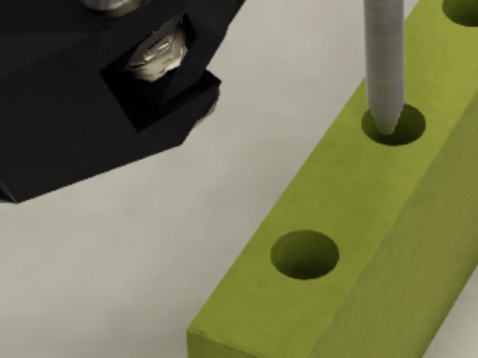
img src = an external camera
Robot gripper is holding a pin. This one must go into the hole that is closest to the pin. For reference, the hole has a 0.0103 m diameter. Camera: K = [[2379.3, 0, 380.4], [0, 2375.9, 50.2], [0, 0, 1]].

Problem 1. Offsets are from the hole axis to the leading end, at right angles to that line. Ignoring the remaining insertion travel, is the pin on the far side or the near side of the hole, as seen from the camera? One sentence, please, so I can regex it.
It is on the near side.

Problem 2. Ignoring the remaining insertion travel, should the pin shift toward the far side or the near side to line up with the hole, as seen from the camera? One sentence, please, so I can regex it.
It should shift toward the far side.

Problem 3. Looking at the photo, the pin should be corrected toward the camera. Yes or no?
No

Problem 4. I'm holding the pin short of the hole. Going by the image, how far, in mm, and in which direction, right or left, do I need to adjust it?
1 mm, right

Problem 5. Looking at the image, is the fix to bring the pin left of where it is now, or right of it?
The fix is to bring it right.

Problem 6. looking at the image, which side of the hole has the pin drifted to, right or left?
left

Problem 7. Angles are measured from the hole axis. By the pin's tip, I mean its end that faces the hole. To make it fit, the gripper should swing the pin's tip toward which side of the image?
Left
